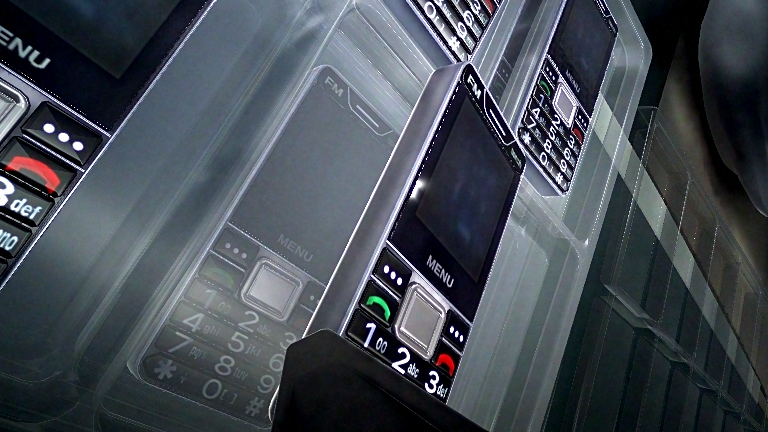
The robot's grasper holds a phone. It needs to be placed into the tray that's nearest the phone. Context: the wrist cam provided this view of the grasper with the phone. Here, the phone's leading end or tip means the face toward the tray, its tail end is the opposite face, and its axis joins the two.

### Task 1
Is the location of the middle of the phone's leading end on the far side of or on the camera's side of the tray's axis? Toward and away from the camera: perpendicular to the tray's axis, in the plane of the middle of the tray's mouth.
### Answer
far side
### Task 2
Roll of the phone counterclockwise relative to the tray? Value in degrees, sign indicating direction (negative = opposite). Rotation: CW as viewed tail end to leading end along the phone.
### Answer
-1.1
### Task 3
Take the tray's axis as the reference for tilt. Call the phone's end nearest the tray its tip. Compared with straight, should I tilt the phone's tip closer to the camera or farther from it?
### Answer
Farther from the camera.
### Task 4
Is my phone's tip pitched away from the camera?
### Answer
No.
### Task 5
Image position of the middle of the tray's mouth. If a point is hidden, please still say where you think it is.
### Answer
[350, 249]
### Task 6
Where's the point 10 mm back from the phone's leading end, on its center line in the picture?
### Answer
[432, 259]
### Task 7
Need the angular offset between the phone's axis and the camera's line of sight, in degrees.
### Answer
50.8 deg
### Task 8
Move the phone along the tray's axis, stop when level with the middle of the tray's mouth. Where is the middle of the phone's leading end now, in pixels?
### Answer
[380, 255]
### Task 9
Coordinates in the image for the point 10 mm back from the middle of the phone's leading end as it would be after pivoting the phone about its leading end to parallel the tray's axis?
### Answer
[429, 259]
